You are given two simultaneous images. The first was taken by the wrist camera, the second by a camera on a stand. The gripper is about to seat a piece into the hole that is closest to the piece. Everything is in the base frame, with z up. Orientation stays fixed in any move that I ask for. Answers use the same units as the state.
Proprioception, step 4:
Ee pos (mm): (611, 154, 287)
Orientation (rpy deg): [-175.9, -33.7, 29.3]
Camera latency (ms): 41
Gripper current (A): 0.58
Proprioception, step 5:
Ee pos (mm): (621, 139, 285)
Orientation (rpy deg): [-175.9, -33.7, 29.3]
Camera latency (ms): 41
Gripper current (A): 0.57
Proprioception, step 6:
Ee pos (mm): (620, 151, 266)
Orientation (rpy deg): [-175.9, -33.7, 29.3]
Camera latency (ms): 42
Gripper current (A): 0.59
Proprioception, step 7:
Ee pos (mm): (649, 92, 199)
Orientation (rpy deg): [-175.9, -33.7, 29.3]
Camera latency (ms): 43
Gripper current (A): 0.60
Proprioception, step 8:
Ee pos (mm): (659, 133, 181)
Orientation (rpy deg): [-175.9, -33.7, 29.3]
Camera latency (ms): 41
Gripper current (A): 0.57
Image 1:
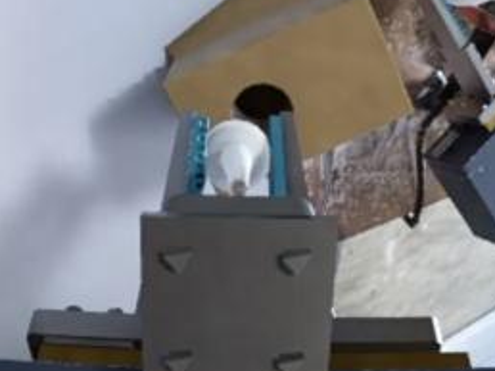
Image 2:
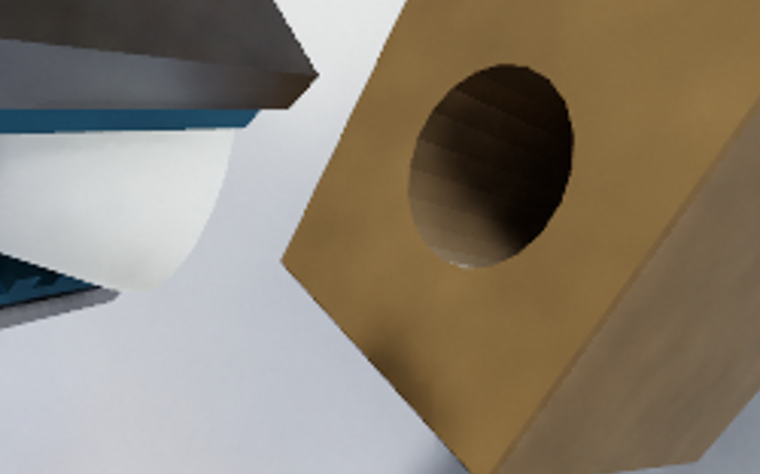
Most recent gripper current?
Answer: 0.57 A
